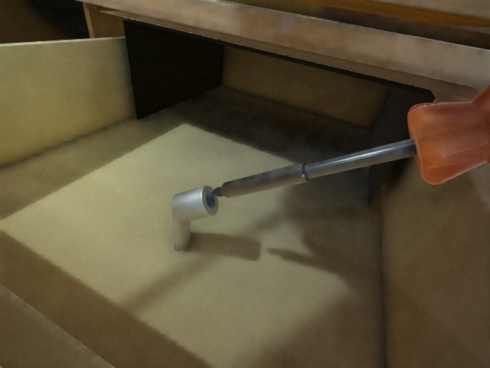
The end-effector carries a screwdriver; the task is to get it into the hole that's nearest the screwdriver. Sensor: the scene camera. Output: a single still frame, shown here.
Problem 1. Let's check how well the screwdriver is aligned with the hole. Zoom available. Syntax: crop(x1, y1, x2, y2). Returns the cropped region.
crop(170, 130, 270, 230)
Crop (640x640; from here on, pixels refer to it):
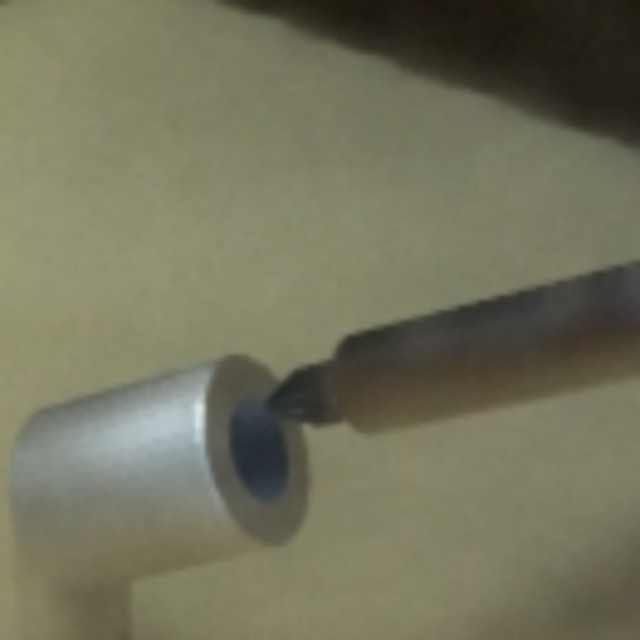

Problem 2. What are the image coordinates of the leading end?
(267, 407)

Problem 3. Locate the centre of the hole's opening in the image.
(259, 449)

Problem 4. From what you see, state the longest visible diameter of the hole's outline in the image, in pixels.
108 px

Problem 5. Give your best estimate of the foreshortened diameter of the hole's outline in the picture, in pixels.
55 px

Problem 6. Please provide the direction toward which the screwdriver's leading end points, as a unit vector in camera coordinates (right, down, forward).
[-0.83, 0.20, 0.52]

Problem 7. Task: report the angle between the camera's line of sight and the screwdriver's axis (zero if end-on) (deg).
50°

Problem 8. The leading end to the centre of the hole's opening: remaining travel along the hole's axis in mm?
2.1 mm

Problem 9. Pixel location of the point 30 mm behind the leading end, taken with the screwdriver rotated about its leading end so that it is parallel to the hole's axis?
(558, 329)

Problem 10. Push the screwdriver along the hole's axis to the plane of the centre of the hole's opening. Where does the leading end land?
(248, 412)

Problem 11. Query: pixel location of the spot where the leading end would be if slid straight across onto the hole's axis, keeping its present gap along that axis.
(278, 444)

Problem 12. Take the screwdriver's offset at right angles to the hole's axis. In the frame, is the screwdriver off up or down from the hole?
up

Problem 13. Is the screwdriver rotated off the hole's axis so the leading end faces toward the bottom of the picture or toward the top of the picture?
up

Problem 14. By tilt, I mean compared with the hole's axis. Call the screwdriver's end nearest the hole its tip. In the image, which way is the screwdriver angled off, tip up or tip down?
Tip up

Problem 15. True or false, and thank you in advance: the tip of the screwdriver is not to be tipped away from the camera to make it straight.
True

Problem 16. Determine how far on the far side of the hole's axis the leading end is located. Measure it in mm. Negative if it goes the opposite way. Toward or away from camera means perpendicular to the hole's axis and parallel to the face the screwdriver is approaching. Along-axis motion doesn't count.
-0.3
